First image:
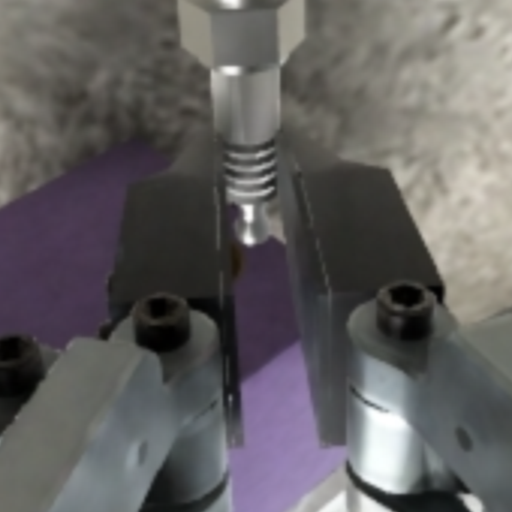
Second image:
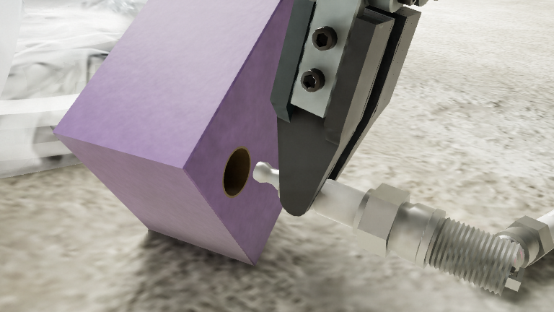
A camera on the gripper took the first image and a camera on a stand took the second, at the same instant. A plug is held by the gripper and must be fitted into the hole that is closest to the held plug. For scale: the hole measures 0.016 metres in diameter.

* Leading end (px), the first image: (253, 234)
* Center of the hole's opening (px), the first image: (200, 263)
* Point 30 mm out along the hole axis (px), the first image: (182, 138)
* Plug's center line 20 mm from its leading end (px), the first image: (248, 135)
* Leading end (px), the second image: (258, 170)
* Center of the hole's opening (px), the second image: (237, 172)
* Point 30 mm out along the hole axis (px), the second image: (320, 194)
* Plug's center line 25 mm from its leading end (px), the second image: (333, 200)
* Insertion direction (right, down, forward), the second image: [-0.88, -0.22, 0.43]
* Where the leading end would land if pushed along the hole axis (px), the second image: (219, 160)
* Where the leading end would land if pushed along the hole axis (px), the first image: (257, 289)
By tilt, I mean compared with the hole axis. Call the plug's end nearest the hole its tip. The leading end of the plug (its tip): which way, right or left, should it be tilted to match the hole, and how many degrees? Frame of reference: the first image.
Right, 1.6°
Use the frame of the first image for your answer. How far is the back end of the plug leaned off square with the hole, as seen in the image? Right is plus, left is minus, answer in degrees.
1.6°
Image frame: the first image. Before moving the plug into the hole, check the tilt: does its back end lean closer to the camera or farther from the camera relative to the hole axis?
Farther
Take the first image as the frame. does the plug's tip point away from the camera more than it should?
no
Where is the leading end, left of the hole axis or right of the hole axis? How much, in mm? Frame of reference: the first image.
10.2 mm right
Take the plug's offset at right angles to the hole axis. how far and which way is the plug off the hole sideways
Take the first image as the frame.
10.2 mm right
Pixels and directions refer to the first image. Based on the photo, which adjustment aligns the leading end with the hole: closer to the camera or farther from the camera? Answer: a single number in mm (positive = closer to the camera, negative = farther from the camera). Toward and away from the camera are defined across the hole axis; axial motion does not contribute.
-8.2
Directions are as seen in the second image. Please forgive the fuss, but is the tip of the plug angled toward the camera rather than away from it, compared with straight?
Yes
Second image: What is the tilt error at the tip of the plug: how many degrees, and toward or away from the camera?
1.6° toward the camera
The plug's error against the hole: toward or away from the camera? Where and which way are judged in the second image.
Toward
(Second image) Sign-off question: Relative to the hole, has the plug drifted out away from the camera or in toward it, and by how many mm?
In toward the camera, 12.9 mm
